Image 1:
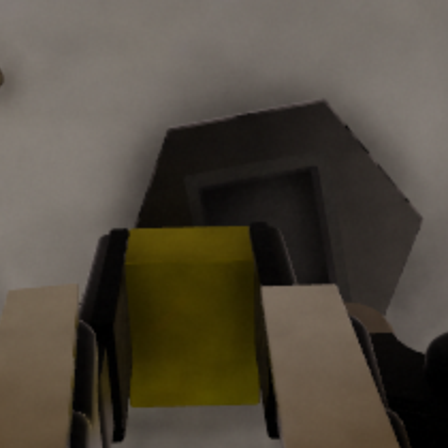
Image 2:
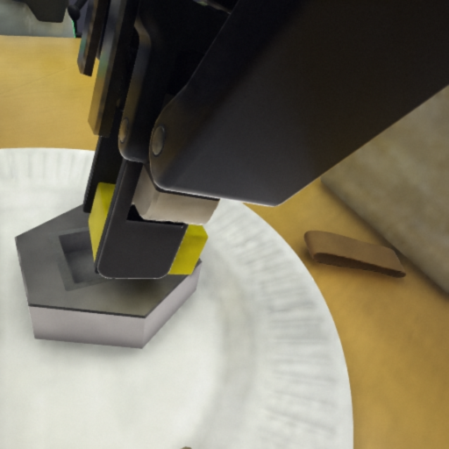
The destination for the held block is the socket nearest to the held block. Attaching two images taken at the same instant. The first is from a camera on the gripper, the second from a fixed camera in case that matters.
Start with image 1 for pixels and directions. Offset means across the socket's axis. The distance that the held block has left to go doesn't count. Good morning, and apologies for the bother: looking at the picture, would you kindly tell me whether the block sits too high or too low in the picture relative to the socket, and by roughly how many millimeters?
Too low, by 7.2 mm
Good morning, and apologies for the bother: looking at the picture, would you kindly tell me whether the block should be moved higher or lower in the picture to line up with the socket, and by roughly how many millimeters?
Higher, by 7.2 mm
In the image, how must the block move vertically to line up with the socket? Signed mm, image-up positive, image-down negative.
+7.2 mm
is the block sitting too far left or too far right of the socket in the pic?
too far left
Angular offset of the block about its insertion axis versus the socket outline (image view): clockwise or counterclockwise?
clockwise
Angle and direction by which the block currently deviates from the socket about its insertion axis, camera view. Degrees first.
9.3° clockwise
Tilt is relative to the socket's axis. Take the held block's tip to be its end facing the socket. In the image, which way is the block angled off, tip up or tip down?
Tip up
